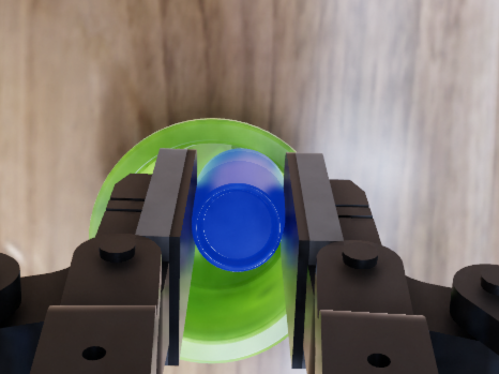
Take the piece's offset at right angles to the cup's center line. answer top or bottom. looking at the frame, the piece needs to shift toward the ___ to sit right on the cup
bottom

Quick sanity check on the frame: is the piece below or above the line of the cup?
Above

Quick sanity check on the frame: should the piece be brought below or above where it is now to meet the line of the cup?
Below

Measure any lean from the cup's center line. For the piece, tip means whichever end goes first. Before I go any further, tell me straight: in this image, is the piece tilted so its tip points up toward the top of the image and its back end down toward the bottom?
Yes

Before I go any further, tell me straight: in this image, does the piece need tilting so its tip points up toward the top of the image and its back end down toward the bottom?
No

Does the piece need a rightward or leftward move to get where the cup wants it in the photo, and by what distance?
Leftward, 6 mm
